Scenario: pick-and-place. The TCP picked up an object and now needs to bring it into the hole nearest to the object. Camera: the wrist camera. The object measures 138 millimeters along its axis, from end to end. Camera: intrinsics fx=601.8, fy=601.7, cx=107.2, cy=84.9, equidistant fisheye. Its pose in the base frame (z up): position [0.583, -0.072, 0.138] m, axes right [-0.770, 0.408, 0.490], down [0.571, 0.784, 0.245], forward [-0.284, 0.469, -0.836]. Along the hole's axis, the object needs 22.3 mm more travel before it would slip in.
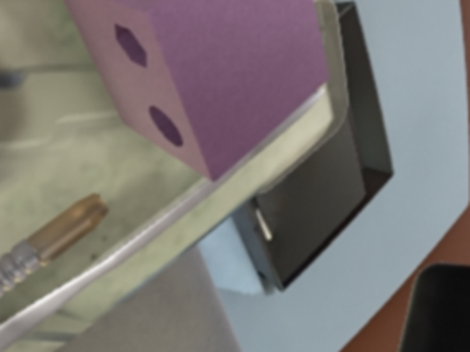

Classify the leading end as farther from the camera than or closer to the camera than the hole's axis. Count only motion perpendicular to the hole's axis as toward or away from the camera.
Farther

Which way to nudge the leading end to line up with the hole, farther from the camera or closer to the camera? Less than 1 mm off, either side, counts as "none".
Closer

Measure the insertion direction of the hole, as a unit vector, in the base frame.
[-1.00, 0.00, 0.00]

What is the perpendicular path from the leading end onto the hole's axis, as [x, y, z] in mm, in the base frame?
[0.0, -6.1, 0.5]

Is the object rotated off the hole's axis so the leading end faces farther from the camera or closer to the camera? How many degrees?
4 deg closer

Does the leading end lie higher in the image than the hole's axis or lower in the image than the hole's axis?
Lower

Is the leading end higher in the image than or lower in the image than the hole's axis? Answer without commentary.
Lower

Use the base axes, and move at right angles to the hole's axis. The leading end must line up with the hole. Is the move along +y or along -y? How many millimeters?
6.1 mm -y
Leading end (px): [102, 201]
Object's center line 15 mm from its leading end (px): [52, 240]
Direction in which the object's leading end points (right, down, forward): [0.78, -0.59, 0.22]
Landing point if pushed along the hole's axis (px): [173, 144]
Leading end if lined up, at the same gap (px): [92, 183]
